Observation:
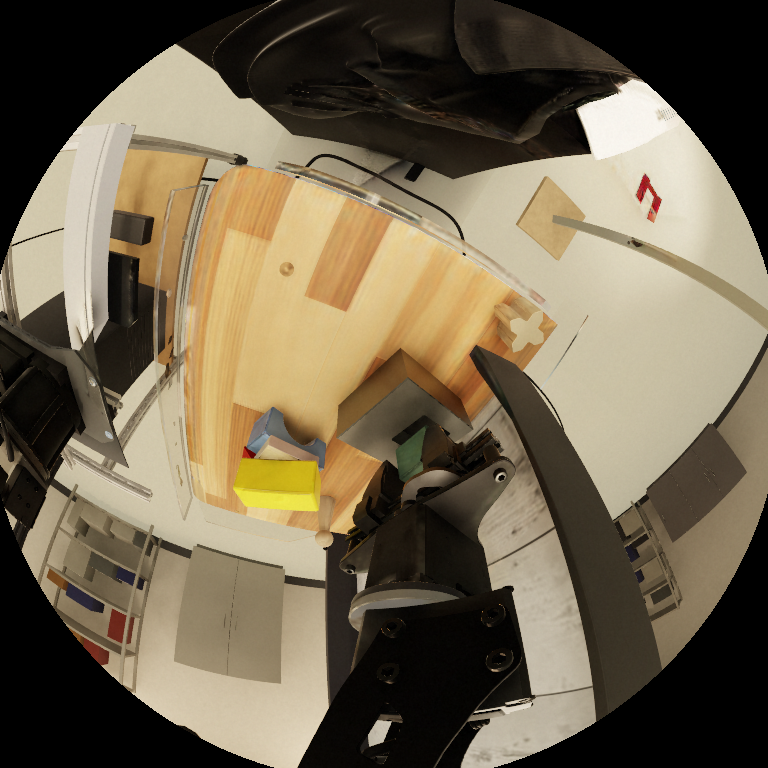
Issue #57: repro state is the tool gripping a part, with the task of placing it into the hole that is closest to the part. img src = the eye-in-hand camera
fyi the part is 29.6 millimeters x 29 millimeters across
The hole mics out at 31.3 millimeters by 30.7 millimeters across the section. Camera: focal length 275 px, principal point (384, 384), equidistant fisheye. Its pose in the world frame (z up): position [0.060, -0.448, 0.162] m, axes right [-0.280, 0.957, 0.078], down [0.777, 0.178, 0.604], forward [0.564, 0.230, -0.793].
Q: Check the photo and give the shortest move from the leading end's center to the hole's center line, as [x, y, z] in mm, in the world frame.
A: [-4.3, -2.2, 0.0]

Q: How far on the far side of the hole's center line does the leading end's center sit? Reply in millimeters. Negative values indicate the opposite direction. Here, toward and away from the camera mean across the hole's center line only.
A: 4.8

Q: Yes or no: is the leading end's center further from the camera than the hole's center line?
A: yes

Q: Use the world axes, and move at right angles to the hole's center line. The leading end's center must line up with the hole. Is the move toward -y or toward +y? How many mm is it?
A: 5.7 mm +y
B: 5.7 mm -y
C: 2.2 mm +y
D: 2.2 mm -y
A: D

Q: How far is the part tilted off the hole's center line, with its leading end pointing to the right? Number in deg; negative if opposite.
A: -2

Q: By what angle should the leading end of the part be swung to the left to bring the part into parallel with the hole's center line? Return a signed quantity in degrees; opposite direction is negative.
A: -2

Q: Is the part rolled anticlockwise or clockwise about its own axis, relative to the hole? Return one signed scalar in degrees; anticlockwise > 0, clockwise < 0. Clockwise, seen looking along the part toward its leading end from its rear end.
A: -1

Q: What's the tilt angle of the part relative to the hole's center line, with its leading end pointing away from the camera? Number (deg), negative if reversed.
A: 12

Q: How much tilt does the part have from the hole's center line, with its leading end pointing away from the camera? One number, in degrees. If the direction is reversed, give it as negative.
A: 12

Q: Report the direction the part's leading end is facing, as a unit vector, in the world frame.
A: [0.19, 0.08, -0.98]
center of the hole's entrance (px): (421, 436)
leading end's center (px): (423, 447)
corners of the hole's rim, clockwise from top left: (390, 439), (424, 414), (451, 433), (419, 455)
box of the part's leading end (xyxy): [394, 423, 451, 469]
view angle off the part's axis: 40°
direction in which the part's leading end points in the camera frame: [-0.06, -0.43, 0.90]
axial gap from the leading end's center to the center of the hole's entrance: 6.3 mm
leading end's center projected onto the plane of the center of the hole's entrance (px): (422, 441)
